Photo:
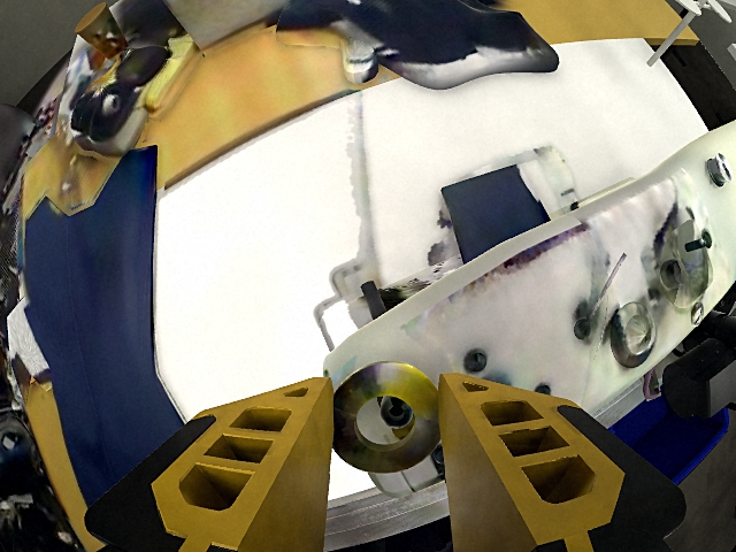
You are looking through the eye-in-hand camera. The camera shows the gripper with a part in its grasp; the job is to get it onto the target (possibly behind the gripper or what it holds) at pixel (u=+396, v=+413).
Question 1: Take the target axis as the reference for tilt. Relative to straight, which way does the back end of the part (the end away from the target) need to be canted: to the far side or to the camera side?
Camera side
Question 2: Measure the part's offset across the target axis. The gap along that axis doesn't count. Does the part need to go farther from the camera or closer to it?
Farther from the camera, by 1.8 mm.
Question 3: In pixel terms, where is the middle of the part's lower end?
(384, 417)
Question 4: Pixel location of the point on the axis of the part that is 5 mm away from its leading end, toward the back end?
(384, 423)
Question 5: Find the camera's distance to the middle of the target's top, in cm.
11.6 cm
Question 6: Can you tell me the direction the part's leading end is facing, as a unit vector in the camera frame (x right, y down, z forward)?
[0.05, 0.06, 1.00]
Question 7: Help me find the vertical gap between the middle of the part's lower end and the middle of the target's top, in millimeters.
11.4 mm
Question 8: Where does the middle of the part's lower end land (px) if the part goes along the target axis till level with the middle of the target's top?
(384, 408)
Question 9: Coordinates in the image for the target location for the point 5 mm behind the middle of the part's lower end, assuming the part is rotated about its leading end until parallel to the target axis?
(383, 422)
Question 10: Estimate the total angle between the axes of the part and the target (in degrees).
5°
